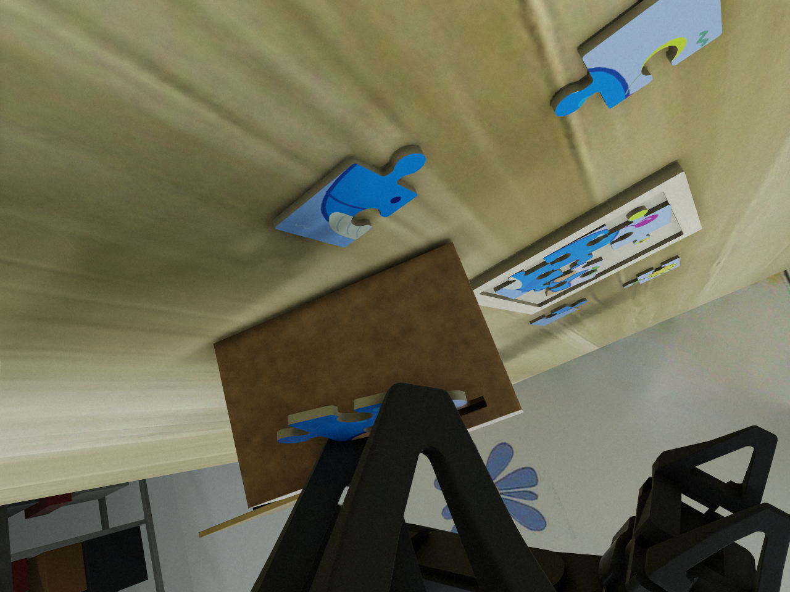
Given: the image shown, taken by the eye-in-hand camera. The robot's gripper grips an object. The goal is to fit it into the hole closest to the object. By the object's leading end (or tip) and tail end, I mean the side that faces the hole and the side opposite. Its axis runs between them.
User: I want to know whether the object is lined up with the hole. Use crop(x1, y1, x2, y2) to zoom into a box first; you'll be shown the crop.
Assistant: crop(220, 270, 510, 560)
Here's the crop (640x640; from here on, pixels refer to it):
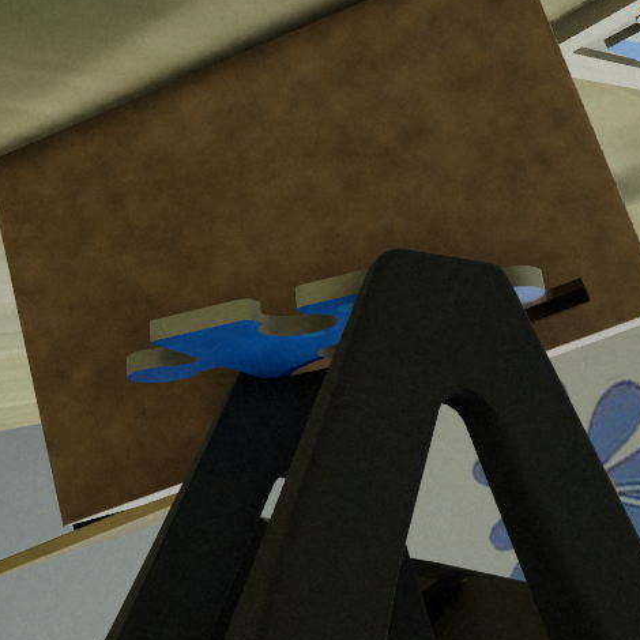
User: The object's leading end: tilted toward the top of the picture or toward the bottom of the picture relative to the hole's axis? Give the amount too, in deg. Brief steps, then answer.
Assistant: Leading end at (372, 348)
30 mm back along its center line: (271, 303)
If it were straight, that would be at (294, 347)
The difference has a component of 44.5 px toward the top of the picture
At about 9.77 px/mm, that's 44.5 / 9.77 = 4.6 mm
Its tail end leans asin(4.6 / 30) = 9° that way, so its leading end points toward the bottom of the picture
Answer: Down, 9°
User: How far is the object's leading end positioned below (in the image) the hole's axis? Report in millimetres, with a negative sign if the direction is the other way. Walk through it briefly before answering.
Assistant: Leading end at (372, 348), hole at (421, 349)
Gap along the axis ≈ 30.2 mm
Pushed straight in, it lands at (425, 349)
Its miss has a component of 0.0 px toward the top of the picture
Scale that way ≈ 6.66 px/mm
Offset = 0.0 / 6.66 = 0.0 mm
Answer: 0.0
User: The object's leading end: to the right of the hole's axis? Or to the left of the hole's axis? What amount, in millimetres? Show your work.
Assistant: Leading end at (372, 348), hole at (421, 349)
Gap along the axis ≈ 30.2 mm
Pushed straight in, it lands at (425, 349)
Its miss has a component of 3.6 px to the right
Scale that way ≈ 6.26 px/mm
Offset = 3.6 / 6.26 = 0.6 mm
Answer: Right, 0.6 mm
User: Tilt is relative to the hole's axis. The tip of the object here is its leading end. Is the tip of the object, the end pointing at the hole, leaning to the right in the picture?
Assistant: Yes
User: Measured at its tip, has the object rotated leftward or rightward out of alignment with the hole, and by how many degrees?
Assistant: Rightward, 6°
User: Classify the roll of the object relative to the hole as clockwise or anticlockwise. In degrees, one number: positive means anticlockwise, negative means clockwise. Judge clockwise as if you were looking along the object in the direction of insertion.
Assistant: -8
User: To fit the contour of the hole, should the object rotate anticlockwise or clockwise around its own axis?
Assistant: Anticlockwise
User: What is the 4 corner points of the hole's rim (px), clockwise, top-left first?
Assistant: (262, 395), (580, 277), (590, 300), (269, 418)
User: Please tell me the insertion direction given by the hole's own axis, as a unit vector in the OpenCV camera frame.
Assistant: [0.26, 0.25, 0.93]
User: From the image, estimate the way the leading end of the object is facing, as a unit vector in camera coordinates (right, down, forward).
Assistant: [0.35, 0.39, 0.85]
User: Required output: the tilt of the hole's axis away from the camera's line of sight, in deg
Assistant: 13°
